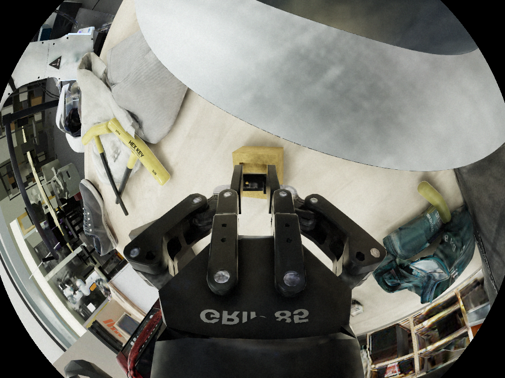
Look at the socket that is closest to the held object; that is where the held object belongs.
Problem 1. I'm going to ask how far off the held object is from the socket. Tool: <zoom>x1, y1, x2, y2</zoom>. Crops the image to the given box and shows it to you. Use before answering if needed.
<zoom>200, 140, 300, 240</zoom>
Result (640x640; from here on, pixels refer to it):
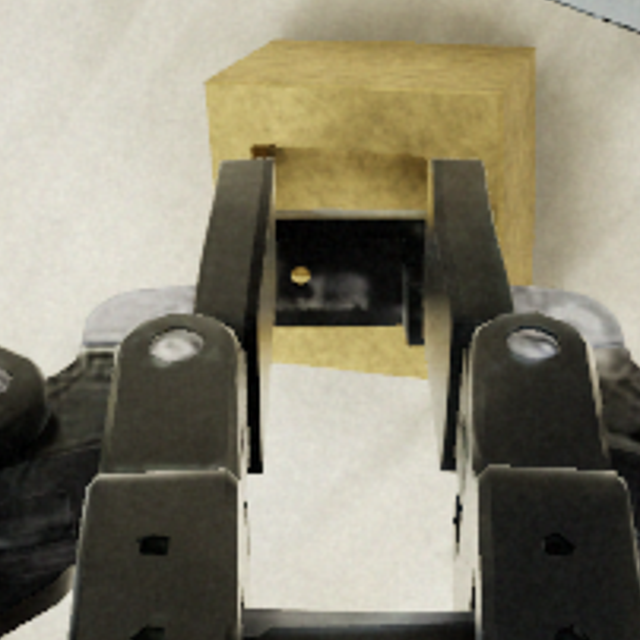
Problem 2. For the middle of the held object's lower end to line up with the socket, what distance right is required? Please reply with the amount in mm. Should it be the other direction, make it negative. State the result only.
-5.0
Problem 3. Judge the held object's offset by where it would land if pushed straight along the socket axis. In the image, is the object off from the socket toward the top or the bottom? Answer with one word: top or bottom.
bottom
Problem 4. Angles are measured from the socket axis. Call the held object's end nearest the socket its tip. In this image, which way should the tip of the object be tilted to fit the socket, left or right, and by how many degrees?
Right, 19 degrees
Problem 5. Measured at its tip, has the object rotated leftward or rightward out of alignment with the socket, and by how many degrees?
Leftward, 19°
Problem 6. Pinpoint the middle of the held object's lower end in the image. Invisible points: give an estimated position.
(348, 266)
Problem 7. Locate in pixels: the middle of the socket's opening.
(340, 216)
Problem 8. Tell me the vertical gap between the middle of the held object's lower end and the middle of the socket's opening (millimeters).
12.3 mm
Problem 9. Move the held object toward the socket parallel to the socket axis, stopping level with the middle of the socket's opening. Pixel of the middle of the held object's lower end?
(373, 233)
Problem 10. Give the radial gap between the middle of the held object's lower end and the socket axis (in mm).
5.5 mm
